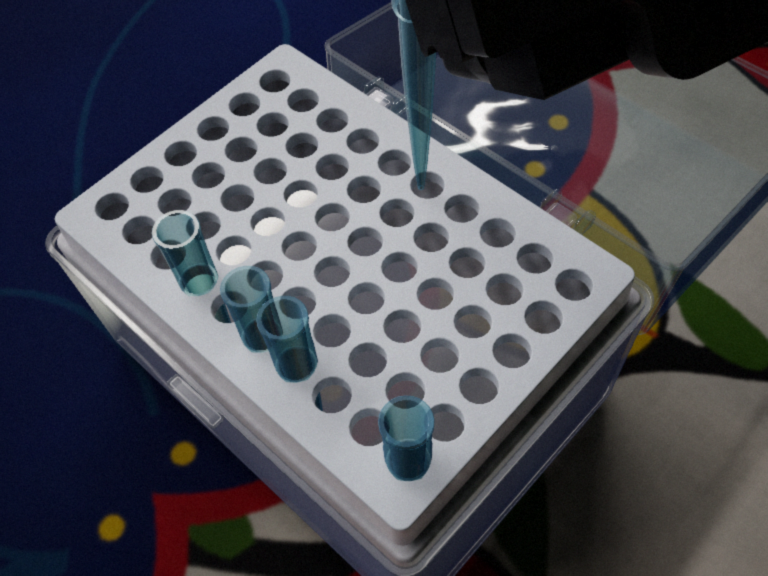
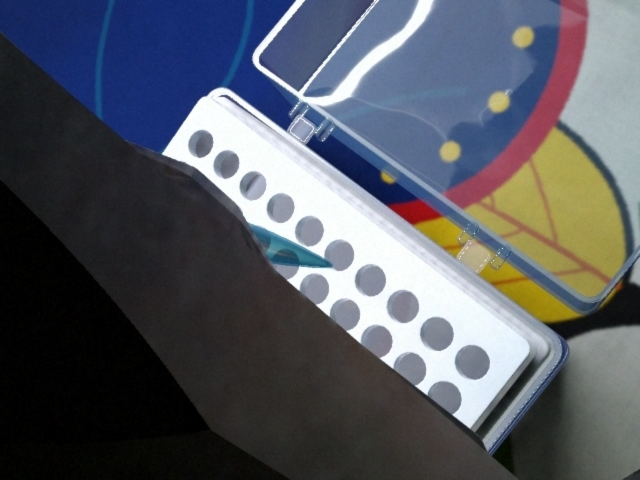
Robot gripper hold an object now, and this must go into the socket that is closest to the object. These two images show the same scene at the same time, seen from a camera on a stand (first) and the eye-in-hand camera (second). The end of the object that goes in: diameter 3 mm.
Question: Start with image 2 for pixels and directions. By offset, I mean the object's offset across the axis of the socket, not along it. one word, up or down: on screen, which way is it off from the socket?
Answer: down

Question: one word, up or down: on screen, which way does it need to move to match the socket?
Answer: up
